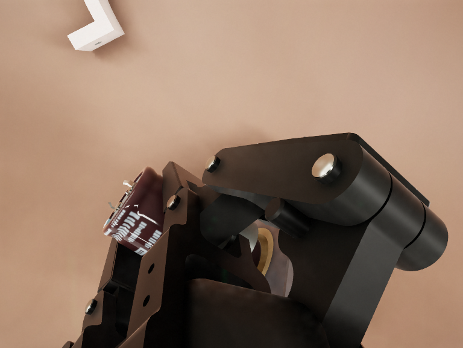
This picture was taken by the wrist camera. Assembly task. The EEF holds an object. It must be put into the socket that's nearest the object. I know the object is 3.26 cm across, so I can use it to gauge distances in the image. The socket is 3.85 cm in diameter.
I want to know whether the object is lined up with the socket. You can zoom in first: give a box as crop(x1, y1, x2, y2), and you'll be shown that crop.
crop(80, 108, 320, 348)
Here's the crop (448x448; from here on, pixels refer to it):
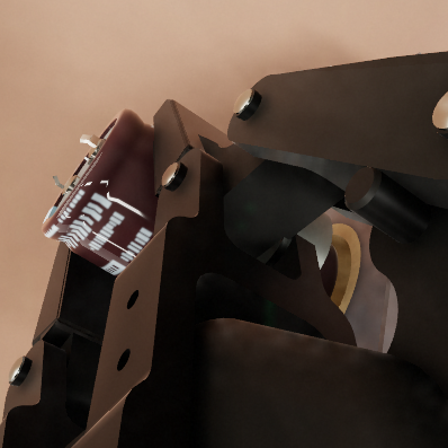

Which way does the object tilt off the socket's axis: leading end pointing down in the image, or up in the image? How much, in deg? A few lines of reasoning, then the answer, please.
Leading end at (297, 299)
50 mm back along its center line: (124, 192)
If it were straight, that would be at (126, 189)
The difference has a component of 3.8 px down in the image
At about 4.58 px/mm, that's 3.8 / 4.58 = 0.8 mm
Its tail end leans asin(0.8 / 50) = 1° that way, so its leading end points up in the image
Answer: Up, 1 deg

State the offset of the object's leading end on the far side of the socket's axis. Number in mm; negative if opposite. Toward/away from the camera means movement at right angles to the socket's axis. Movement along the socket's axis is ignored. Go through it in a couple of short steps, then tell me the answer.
Leading end at (297, 299), socket at (299, 301)
Gap along the axis ≈ 2.3 mm
Pushed straight in, it lands at (304, 304)
Its miss has a component of 6.0 px toward the camera
Scale that way ≈ 1.79 px/mm
Offset = 6.0 / 1.79 = 3.4 mm
Answer: -3.4

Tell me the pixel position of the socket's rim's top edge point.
(338, 235)

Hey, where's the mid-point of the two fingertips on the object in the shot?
(153, 191)

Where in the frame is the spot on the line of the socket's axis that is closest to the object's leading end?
(292, 296)
